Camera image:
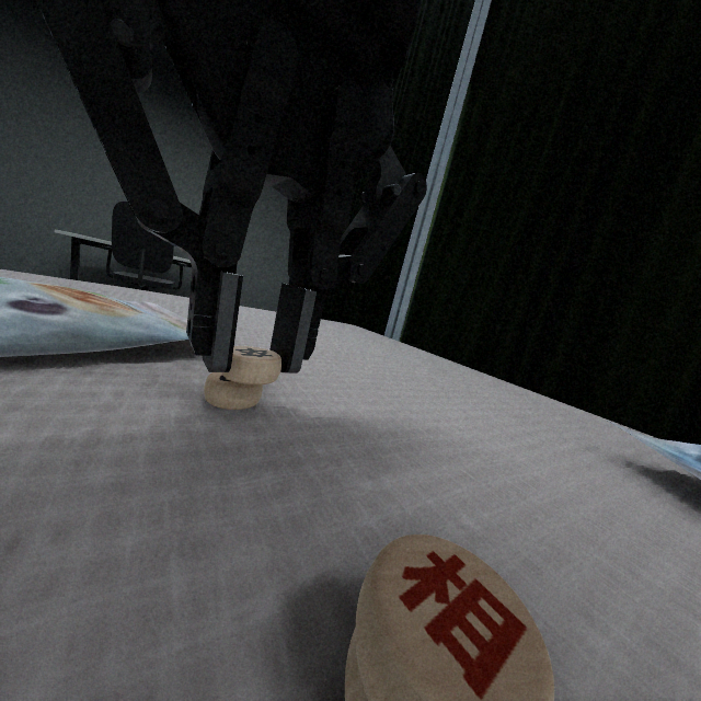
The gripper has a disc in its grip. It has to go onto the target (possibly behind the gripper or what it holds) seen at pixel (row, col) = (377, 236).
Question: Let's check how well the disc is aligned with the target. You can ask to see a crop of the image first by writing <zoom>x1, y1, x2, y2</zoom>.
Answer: <zoom>190, 300, 330, 440</zoom>
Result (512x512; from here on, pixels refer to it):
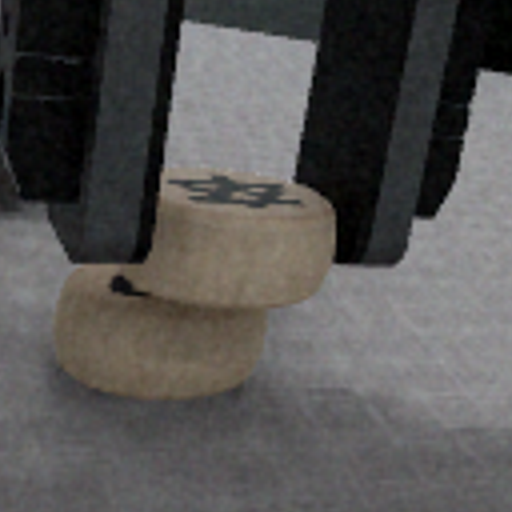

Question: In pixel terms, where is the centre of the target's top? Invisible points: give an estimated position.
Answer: [170, 282]

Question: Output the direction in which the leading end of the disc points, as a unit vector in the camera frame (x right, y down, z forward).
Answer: [-0.21, 0.96, 0.18]

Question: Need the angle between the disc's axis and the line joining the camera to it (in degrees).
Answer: 71.2

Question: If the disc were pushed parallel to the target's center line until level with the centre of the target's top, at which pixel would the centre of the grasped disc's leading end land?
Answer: [216, 308]

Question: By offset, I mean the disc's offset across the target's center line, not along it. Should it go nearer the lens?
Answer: No

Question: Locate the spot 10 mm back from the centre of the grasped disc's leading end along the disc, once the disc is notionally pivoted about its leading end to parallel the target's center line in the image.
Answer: [235, 197]

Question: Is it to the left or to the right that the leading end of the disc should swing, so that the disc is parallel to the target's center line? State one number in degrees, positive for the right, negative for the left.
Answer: -0.7

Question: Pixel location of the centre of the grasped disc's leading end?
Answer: [221, 277]

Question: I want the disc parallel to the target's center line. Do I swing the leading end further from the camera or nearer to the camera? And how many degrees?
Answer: 0.6° further

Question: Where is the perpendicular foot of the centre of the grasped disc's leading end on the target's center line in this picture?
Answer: [175, 252]

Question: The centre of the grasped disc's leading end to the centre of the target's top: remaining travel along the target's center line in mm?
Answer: 4 mm
